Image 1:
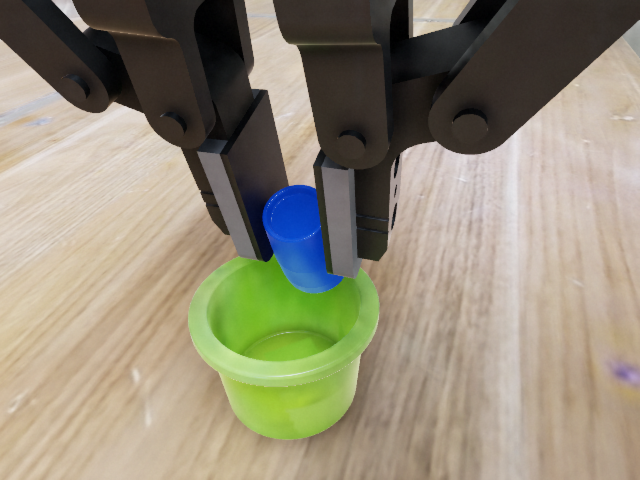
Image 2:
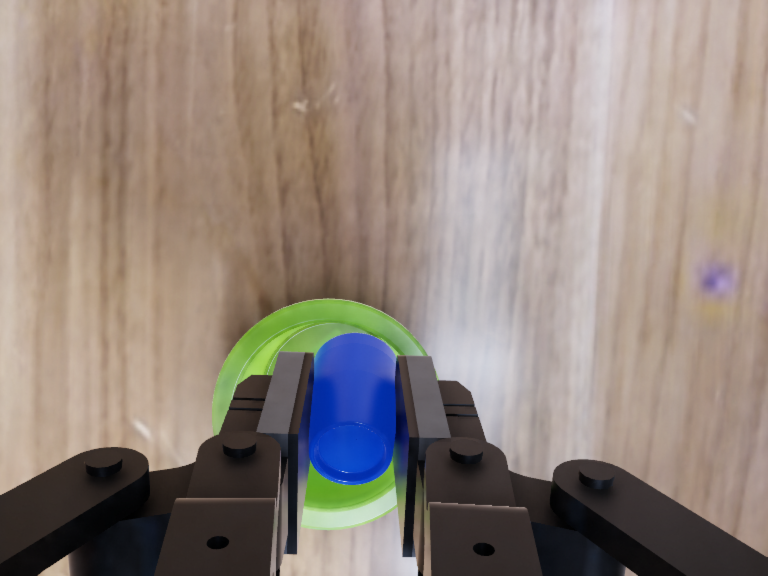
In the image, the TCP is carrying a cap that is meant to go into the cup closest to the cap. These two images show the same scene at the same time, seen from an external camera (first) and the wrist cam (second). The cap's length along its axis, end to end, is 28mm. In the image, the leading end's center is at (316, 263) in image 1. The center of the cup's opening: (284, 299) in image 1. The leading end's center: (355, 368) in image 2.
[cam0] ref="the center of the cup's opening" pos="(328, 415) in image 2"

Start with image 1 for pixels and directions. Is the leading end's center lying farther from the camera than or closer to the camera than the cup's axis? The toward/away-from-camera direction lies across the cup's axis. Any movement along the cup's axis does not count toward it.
Farther

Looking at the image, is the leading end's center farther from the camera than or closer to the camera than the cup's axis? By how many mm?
8.5 mm farther
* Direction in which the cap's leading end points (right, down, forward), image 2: [0.01, -0.50, 0.87]

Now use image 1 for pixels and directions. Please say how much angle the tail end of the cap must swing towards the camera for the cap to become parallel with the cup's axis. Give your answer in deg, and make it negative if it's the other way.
-25

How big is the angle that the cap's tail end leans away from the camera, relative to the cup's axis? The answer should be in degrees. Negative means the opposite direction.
-25

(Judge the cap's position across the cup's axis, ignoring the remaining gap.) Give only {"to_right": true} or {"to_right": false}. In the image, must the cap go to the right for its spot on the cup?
{"to_right": false}
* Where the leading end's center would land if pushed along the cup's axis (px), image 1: (317, 277)

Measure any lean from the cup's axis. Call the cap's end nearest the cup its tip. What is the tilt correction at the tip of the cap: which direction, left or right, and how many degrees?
Left, 11°

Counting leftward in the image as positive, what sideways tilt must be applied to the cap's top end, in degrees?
-11°
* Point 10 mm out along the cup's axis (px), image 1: (281, 271)
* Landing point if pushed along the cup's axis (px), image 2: (356, 364)
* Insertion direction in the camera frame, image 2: [-0.02, -0.04, 1.00]
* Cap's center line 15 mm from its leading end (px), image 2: (353, 411)
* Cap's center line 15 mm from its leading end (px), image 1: (305, 238)
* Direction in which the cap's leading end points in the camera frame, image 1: [0.18, 0.47, 0.87]
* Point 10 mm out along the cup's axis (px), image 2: (326, 425)

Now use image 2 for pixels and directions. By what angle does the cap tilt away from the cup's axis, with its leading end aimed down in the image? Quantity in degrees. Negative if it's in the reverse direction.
-27

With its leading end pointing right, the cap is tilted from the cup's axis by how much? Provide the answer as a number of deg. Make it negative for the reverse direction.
1

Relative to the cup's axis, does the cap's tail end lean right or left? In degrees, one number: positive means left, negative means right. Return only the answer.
1
